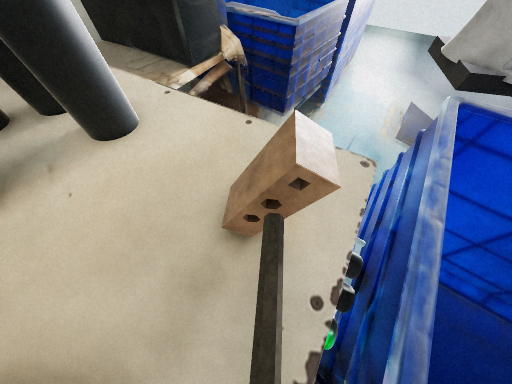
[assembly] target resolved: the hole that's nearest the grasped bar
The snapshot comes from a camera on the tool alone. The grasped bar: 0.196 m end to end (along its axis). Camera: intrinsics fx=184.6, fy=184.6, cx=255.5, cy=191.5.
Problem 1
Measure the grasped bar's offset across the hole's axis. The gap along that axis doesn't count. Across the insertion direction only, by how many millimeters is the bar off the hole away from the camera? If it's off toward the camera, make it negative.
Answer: -8 mm
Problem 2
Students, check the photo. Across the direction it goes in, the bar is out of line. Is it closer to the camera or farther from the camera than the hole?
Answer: Closer
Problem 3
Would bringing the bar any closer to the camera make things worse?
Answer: Yes
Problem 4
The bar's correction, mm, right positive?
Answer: -2 mm
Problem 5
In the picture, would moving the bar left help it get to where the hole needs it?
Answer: Yes
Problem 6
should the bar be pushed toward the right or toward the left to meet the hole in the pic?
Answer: toward the left
